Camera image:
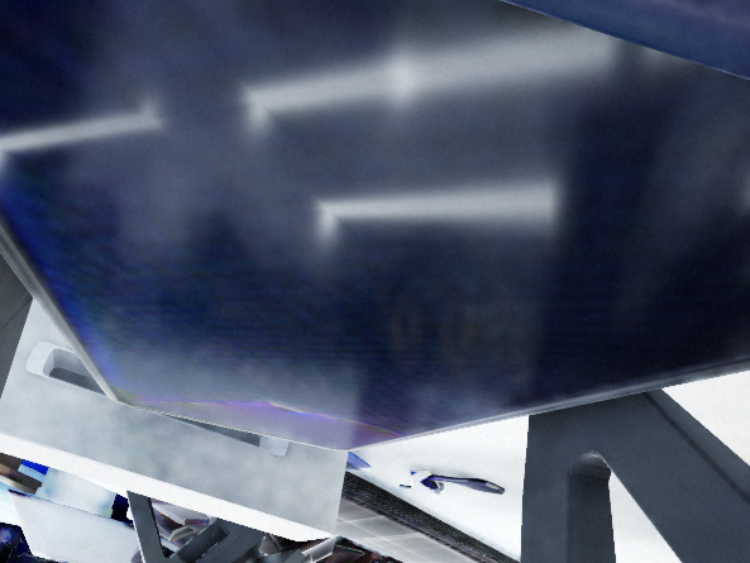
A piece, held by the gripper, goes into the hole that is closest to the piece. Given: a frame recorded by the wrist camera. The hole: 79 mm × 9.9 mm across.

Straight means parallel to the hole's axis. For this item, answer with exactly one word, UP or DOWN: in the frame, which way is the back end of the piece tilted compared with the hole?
DOWN
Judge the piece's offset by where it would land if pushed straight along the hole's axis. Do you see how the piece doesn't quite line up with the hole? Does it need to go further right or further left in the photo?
It needs to go further left.
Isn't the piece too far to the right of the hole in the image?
Yes
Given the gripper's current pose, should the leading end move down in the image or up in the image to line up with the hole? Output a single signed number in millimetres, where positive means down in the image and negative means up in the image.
-6
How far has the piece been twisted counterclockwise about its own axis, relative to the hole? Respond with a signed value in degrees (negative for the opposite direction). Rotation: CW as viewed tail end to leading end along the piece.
5
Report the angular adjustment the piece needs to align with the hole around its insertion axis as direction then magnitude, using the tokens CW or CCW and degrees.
CW 5
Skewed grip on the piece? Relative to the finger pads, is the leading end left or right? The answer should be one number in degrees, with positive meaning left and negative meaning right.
-1
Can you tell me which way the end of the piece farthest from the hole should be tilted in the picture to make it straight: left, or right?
Right
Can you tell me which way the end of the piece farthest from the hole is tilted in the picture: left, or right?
Left
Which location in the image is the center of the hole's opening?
[166, 400]
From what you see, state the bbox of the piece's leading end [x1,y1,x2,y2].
[122, 379, 339, 451]
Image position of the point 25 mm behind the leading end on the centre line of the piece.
[243, 404]
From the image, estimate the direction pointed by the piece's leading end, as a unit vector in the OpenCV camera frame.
[-0.16, 0.22, 0.96]
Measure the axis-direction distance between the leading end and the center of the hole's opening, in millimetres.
10
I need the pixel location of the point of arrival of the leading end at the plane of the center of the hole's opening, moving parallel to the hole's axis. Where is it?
[224, 424]
